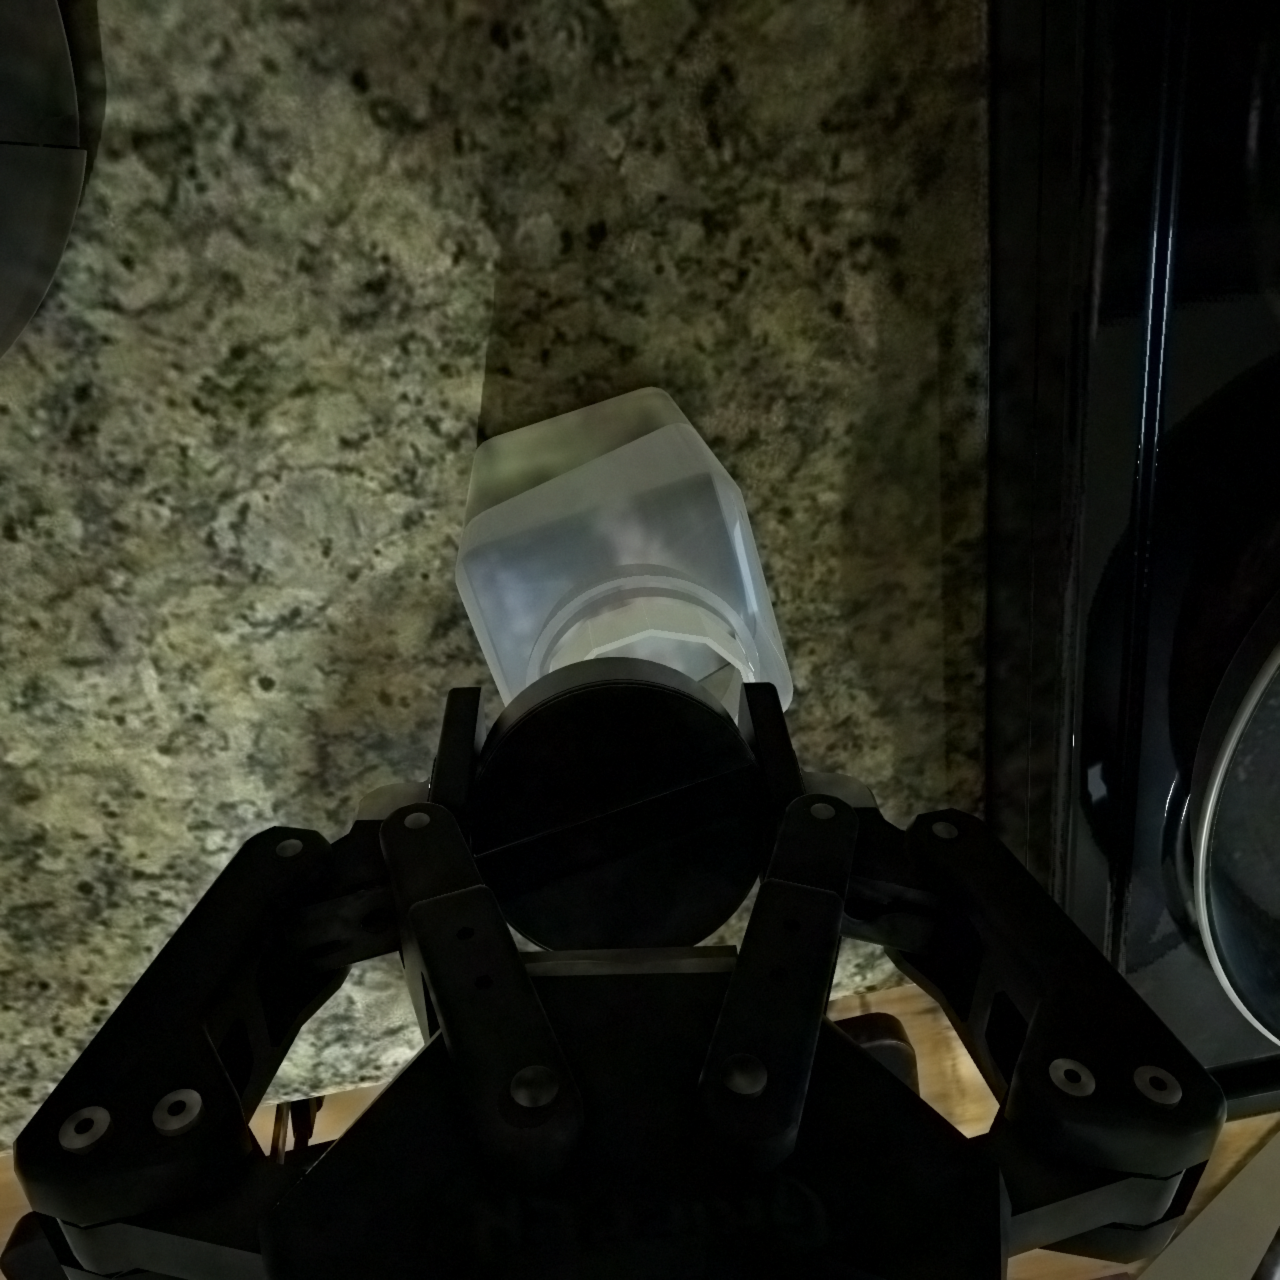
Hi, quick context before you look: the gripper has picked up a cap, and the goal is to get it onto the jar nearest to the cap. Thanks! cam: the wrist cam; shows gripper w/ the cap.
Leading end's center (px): (614, 789)
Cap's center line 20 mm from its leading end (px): (621, 832)
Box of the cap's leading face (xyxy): [475, 655, 749, 914]
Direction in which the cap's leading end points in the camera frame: [-0.09, -0.23, 0.97]
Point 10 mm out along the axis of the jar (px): (663, 756)
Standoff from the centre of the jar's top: 18.6 mm
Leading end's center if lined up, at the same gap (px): (669, 779)
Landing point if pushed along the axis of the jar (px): (606, 741)
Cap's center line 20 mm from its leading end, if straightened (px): (624, 849)

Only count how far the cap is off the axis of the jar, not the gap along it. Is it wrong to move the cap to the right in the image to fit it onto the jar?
No

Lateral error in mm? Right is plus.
-10.7 mm

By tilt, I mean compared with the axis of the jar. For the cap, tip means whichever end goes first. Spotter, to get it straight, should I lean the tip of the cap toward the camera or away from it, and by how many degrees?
Toward the camera, 10°

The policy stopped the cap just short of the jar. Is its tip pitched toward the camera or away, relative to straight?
Its tip is pitched away from the camera.
